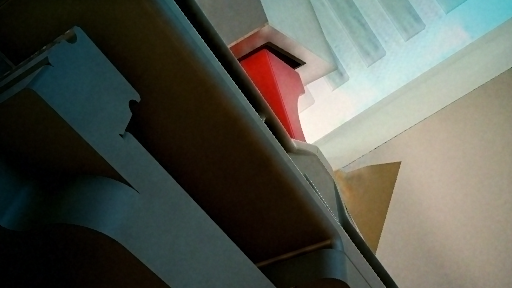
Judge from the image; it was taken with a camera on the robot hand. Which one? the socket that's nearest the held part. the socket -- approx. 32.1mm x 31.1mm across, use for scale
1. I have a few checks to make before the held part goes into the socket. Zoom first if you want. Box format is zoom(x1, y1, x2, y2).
zoom(120, 0, 340, 220)
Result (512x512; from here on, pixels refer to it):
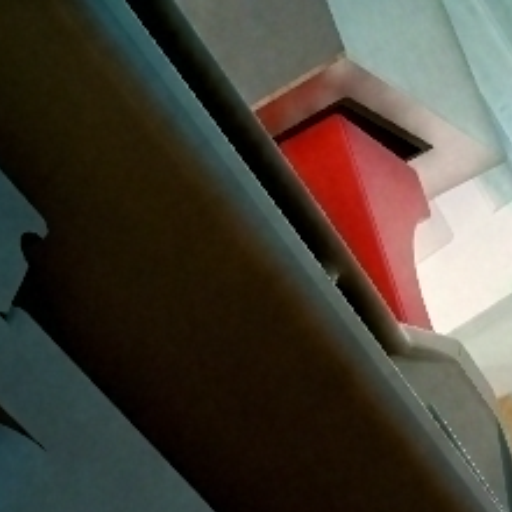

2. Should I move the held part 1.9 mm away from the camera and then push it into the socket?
No. Tilt the held part's back end 3° right and 5° away from the camera, pivoting on its leading end. Then make that move, and guide it straight in.

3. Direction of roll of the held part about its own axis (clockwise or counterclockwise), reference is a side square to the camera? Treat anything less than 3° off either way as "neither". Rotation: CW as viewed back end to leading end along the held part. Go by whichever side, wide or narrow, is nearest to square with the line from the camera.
Counterclockwise
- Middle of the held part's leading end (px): [300, 183]
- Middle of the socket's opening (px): [301, 175]
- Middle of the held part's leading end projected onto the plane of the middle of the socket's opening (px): [296, 172]
